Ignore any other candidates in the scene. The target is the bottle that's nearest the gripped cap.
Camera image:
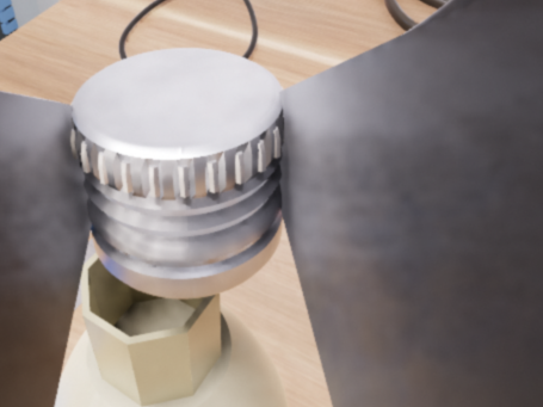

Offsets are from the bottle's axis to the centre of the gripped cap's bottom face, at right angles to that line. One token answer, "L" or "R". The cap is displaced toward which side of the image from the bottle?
R
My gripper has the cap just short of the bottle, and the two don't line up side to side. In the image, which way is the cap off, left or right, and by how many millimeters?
Right, 8.4 mm
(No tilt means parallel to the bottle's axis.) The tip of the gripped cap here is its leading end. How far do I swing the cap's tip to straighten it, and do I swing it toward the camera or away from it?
7°, away from the camera
